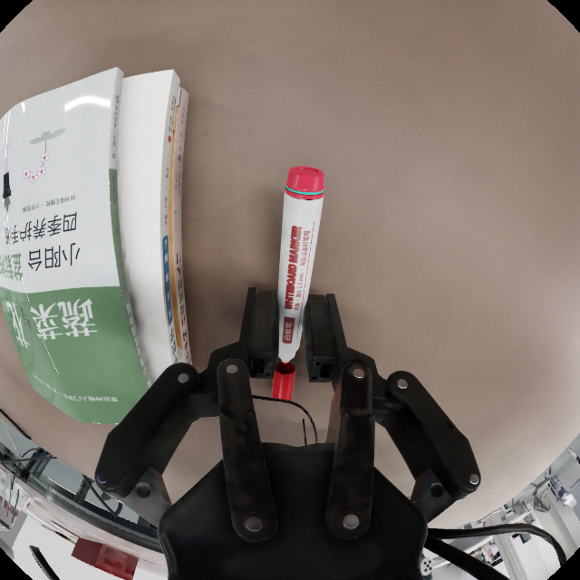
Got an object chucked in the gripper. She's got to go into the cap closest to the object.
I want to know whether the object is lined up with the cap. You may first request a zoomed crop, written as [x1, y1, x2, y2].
[230, 300, 330, 400]
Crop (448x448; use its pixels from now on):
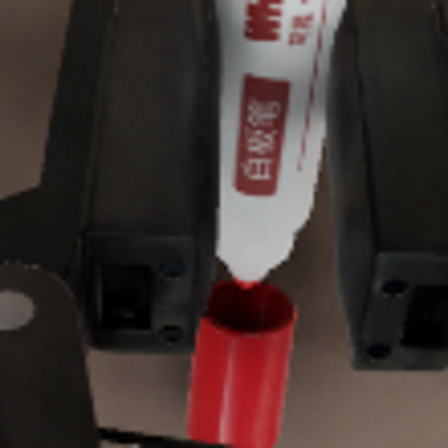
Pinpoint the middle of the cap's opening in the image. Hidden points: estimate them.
[246, 306]
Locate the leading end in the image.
[246, 284]
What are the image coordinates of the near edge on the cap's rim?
[243, 332]
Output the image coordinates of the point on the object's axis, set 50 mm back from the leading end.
[269, 83]
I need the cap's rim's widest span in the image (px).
82 px
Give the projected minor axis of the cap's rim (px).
49 px
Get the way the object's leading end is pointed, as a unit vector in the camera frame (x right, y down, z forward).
[-0.08, 0.74, 0.67]
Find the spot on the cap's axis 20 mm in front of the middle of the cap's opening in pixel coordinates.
[257, 207]
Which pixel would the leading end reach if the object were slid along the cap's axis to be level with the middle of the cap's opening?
[243, 308]
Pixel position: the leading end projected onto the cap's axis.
[249, 282]
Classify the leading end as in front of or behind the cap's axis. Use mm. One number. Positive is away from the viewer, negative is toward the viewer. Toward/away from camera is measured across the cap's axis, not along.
-0.6
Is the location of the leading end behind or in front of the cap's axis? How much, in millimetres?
in front, 0.6 mm
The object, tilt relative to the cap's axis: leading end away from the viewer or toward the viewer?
away
